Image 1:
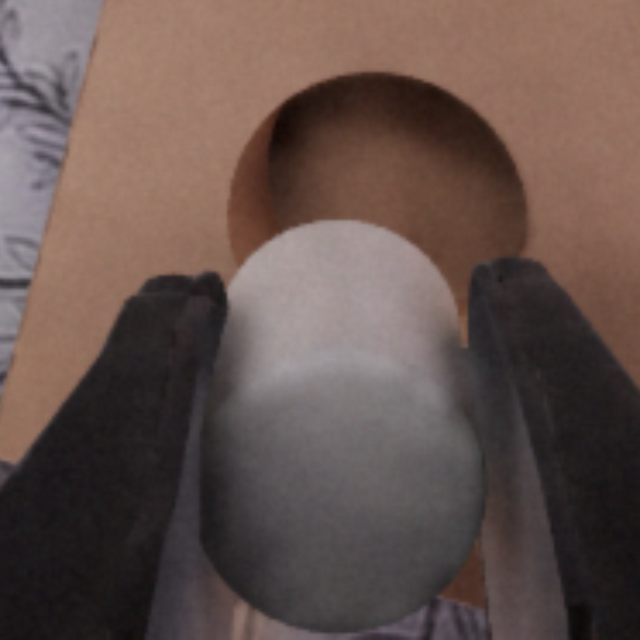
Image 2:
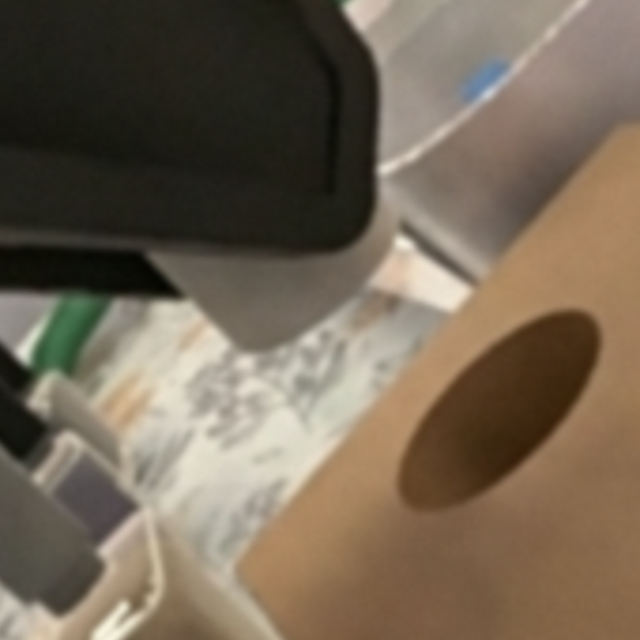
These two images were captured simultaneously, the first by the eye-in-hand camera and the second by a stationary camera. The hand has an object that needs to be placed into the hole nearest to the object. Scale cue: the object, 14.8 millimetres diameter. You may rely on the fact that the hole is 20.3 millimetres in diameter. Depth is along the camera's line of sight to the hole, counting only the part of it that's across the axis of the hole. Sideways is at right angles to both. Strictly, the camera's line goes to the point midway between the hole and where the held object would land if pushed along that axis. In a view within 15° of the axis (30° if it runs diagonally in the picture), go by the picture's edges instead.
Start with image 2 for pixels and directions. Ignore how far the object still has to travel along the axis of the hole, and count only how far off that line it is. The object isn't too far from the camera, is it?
No, it isn't.

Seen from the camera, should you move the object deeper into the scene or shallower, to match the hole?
Deeper

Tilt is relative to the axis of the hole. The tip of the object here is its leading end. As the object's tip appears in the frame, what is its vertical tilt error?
Tip tilted down

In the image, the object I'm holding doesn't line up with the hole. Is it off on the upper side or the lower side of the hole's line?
lower

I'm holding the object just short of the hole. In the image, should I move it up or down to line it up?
up

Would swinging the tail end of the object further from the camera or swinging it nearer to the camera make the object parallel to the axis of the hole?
further
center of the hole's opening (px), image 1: x=376, y=221
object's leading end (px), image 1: x=338, y=339
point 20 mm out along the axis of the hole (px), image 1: x=328, y=304
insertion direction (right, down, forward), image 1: [0.13, -0.12, 0.98]
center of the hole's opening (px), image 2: x=494, y=406
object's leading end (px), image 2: x=315, y=279
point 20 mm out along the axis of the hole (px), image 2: x=310, y=223
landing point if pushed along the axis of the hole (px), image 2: x=476, y=436
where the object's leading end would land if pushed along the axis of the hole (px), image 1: x=378, y=264

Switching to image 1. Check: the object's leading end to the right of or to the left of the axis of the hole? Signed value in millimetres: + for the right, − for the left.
1.5

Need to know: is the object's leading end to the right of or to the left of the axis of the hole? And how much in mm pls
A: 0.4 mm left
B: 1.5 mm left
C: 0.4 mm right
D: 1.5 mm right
D
